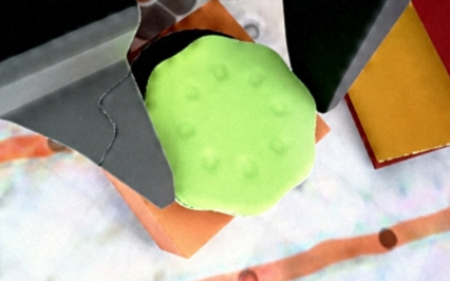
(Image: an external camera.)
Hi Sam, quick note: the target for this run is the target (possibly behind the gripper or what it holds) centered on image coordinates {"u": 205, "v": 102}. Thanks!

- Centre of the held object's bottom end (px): [223, 126]
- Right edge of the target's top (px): [286, 106]
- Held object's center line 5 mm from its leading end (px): [228, 122]
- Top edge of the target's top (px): [203, 26]
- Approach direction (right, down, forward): [-0.14, 0.34, 0.93]
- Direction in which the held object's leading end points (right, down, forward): [-0.16, 0.32, 0.94]
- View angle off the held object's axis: 20°
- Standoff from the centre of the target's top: 2.3 mm
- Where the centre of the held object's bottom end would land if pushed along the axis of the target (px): [221, 128]
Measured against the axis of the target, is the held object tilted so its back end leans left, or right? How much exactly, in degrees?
1° right
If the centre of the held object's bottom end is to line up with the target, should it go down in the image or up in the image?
Up
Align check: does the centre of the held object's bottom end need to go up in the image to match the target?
Yes
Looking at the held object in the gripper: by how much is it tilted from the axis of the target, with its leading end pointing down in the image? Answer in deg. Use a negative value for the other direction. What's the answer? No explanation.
-1
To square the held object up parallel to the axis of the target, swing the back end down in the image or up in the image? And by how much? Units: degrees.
1° up
